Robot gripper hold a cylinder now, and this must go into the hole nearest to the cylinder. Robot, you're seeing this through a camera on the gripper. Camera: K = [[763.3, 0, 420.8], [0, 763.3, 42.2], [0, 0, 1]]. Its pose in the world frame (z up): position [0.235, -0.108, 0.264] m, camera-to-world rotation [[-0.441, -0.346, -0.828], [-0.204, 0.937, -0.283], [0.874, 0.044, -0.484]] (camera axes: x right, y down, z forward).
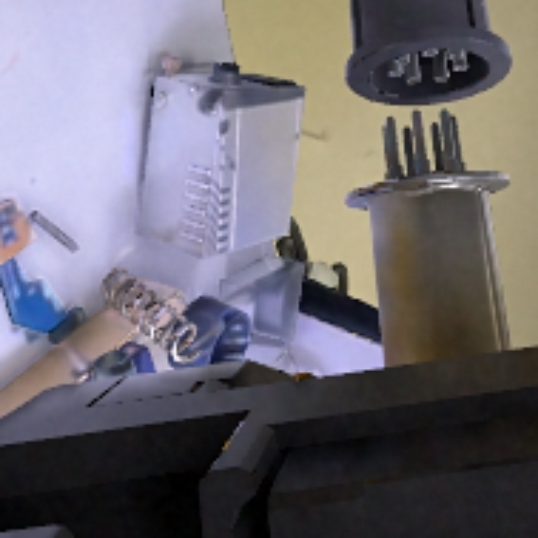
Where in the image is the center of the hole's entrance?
[429, 75]
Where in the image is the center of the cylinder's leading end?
[418, 118]
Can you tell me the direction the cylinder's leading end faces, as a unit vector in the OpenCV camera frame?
[-0.12, -0.94, 0.33]
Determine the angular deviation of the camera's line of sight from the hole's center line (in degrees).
67°
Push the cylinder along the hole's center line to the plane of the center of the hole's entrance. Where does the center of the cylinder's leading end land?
[415, 84]
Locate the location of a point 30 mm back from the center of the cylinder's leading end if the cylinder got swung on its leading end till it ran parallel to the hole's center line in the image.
[435, 291]
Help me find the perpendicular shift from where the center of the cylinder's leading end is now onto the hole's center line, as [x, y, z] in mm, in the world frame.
[2.2, -1.3, 3.8]
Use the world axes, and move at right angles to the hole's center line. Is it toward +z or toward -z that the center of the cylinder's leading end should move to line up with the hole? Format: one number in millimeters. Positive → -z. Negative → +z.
-3.8
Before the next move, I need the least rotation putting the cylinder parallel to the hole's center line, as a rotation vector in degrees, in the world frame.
[1, 2, -6]
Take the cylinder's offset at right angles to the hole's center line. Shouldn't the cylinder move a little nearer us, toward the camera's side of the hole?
Yes
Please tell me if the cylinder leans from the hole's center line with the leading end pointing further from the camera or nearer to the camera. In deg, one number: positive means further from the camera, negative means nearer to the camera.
-6
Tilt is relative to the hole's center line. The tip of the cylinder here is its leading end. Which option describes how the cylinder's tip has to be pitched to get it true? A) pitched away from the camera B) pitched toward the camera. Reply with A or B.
A
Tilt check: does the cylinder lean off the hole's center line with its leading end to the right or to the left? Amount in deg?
left, 1°
